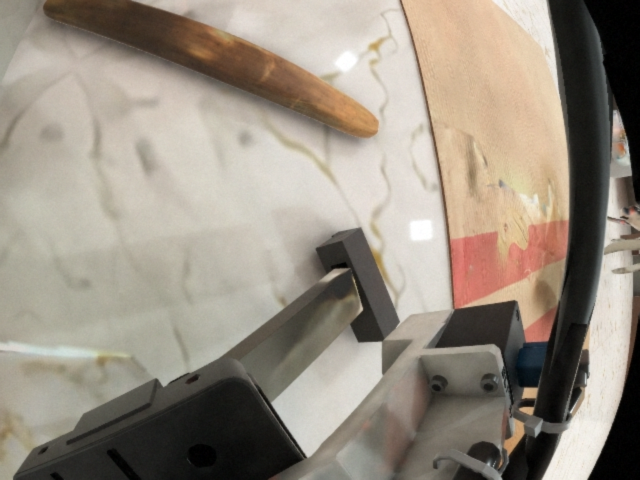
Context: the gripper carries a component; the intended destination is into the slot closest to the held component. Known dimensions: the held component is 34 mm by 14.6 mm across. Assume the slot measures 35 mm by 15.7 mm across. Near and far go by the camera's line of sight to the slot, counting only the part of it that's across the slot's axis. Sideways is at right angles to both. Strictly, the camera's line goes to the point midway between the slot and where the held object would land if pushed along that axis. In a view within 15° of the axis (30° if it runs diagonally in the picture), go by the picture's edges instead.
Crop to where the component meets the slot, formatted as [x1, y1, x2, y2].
[240, 220, 430, 410]
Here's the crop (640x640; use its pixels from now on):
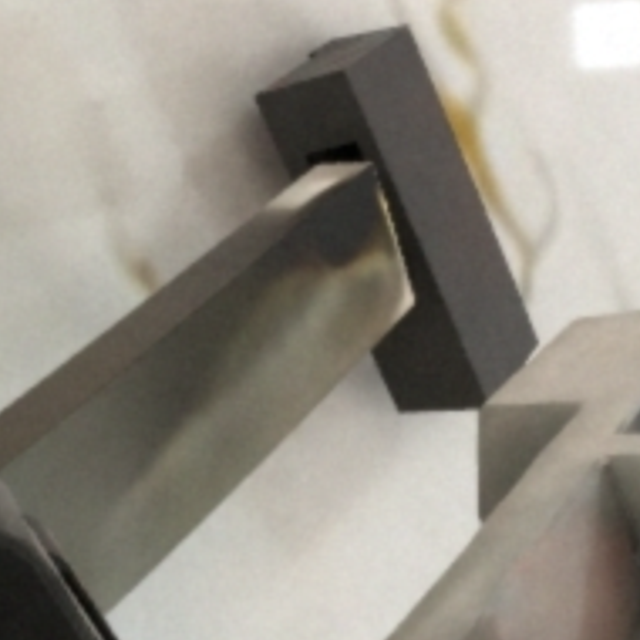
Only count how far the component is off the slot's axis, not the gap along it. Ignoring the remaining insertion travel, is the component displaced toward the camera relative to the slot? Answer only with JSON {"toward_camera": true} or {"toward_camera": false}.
{"toward_camera": true}
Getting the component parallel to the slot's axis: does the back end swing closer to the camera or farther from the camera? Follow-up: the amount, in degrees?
1° closer
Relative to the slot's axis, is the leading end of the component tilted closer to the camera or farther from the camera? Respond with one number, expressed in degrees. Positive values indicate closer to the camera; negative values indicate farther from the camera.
+1
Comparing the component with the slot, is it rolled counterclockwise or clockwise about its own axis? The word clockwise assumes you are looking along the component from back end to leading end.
clockwise
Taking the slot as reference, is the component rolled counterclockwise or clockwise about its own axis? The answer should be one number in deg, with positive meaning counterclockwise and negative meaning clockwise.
-9
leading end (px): (367, 233)
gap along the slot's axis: 14.0 mm
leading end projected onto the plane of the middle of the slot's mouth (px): (399, 203)
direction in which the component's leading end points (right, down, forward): [0.58, -0.37, 0.72]
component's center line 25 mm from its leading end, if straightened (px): (304, 292)
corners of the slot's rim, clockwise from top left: (304, 154), (356, 141), (415, 276), (362, 283)
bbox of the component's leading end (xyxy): [318, 161, 416, 302]
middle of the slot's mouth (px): (359, 215)
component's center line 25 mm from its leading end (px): (302, 293)
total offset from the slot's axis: 12.1 mm
